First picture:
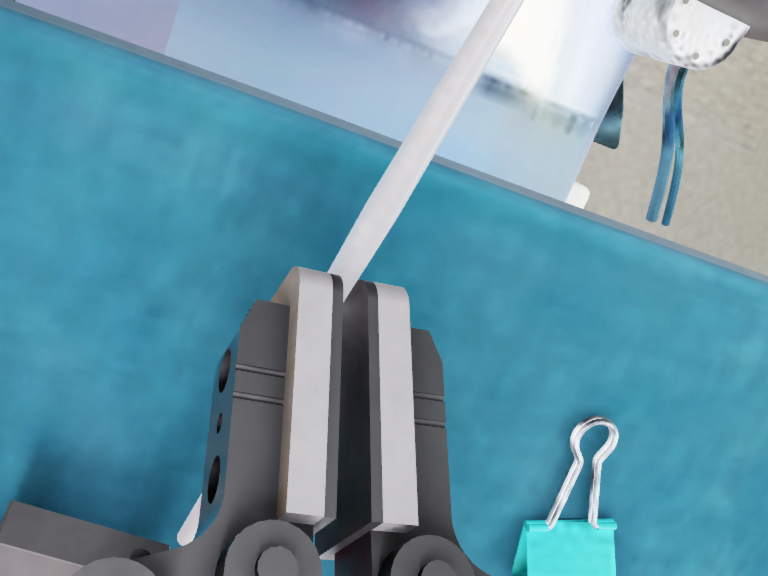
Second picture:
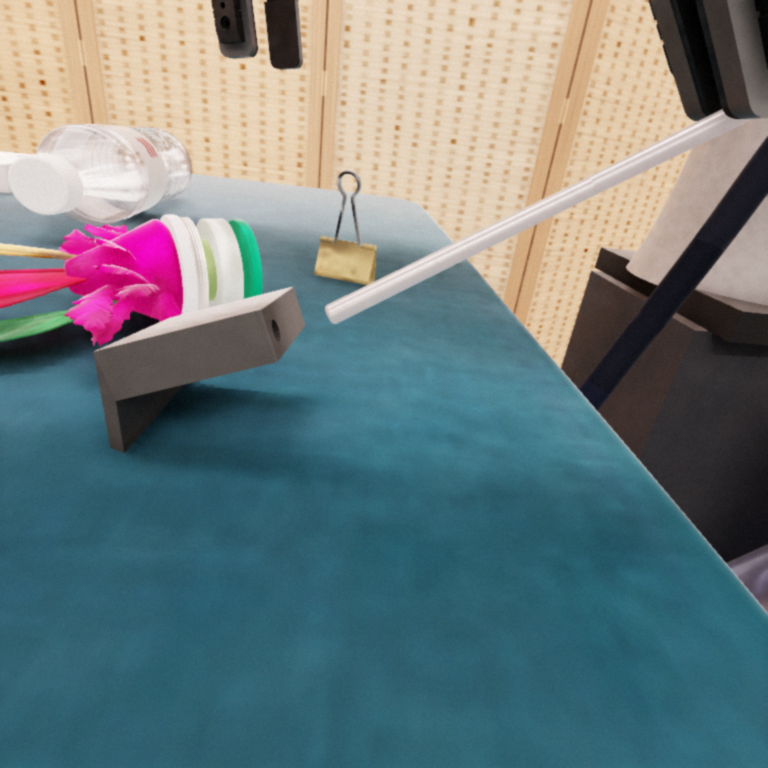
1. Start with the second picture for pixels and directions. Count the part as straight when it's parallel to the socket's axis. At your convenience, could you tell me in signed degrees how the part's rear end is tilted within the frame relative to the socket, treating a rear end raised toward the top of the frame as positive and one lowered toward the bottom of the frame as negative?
+12.1°
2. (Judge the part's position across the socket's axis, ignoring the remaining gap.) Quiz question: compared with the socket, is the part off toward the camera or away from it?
Toward it
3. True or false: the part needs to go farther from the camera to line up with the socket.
True
